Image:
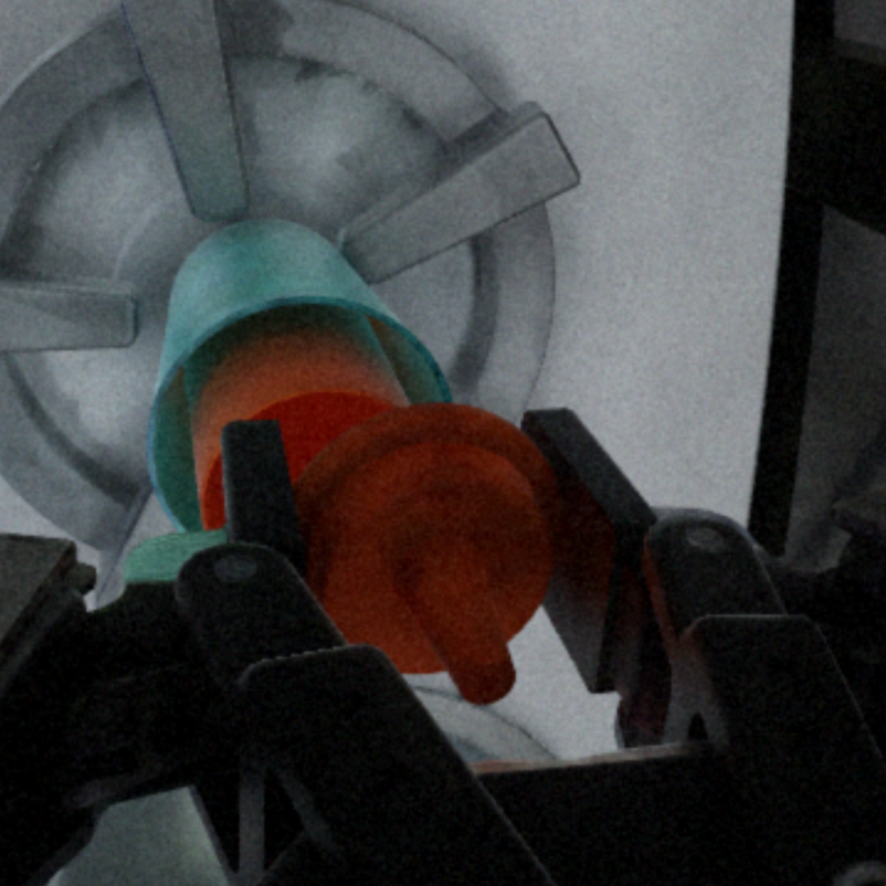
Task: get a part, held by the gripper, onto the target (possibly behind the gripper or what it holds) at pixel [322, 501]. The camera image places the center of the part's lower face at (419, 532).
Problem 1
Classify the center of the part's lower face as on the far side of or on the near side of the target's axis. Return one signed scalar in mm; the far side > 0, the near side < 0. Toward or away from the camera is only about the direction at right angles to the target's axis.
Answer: -6
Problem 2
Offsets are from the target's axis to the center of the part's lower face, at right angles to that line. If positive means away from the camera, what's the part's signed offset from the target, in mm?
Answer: -6 mm
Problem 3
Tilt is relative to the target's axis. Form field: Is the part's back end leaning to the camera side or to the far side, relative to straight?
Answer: The back end leans 4.7° to the far side.
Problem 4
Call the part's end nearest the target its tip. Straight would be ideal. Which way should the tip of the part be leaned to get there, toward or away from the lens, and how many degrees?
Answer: Away from the lens, 4.7°
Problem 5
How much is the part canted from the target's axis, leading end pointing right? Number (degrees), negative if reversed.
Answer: -2.2
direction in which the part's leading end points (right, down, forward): [-0.11, -0.44, 0.89]
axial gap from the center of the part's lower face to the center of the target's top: 27 mm
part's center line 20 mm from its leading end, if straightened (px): (453, 618)
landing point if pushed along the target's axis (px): (381, 440)
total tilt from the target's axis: 5.2 degrees
